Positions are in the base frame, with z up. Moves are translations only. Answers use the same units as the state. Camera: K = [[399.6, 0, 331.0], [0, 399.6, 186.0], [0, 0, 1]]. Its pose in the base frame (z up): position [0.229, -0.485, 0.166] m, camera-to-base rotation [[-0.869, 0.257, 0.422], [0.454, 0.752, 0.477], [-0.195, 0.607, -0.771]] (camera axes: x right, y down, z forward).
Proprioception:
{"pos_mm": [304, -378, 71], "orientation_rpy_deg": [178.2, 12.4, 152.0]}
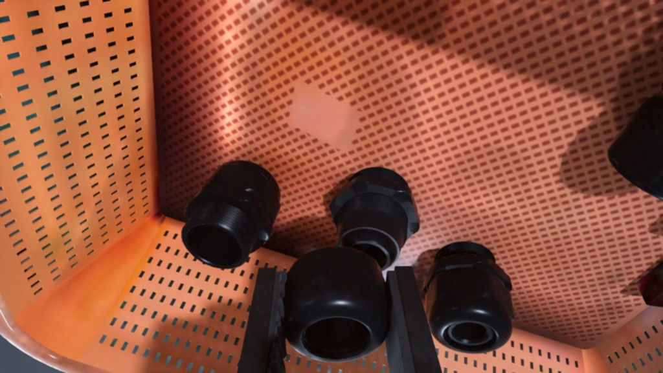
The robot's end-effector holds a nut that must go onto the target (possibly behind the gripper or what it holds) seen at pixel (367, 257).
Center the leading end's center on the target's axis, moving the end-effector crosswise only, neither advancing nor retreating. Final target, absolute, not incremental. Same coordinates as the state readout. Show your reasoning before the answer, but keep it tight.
Now at [304, -378, 71]
Move by [-9, 7, 0]
x: 304 - 9 = 295
y: -378 + 7 = -371
z: 71 + 0 = 71
Final answer: [295, -371, 71]
